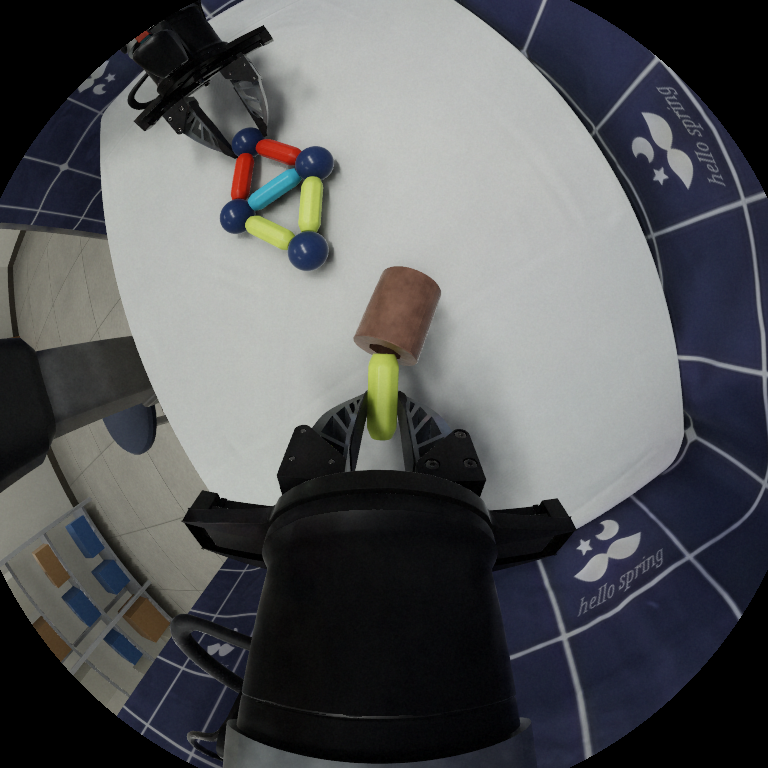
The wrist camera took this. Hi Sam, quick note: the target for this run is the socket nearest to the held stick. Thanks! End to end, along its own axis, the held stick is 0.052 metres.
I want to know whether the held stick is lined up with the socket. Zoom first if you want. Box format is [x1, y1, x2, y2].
[270, 290, 430, 450]
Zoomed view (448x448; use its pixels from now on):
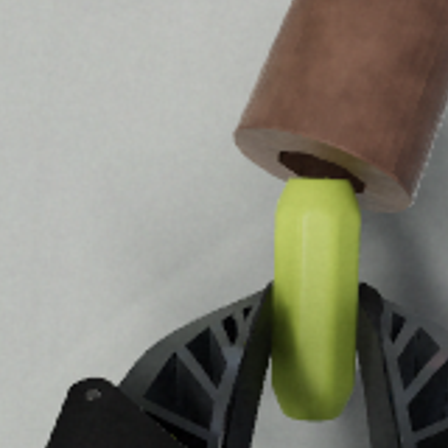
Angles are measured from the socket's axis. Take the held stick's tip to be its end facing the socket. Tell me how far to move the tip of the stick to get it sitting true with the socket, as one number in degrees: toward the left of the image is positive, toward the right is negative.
-19.8°
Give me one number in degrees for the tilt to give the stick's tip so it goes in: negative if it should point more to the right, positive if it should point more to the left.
-19.8°
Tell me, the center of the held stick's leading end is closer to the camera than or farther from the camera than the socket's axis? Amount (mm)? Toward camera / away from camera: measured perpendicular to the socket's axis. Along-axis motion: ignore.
Hard to tell from this view: probably between 12.0 mm closer and 2.0 mm closer. A closer look or another angle would help.
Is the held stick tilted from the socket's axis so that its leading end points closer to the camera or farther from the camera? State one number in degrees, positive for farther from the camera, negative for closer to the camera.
-15.7
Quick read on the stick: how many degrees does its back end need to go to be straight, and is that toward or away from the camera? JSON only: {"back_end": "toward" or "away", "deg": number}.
{"back_end": "toward", "deg": 15.7}
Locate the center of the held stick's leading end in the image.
(319,178)
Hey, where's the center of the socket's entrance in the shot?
(321,172)
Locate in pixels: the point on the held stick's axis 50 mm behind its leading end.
(312,404)
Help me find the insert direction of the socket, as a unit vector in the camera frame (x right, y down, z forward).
[0.35, -0.92, 0.17]
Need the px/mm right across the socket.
4.5
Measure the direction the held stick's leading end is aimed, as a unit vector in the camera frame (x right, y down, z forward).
[0.03, -0.99, -0.11]
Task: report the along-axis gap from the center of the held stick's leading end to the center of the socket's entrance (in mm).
2.7 mm
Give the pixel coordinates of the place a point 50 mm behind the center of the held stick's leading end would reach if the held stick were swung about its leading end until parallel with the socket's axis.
(233,398)
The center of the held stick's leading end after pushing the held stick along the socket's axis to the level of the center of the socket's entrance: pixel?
(323,167)
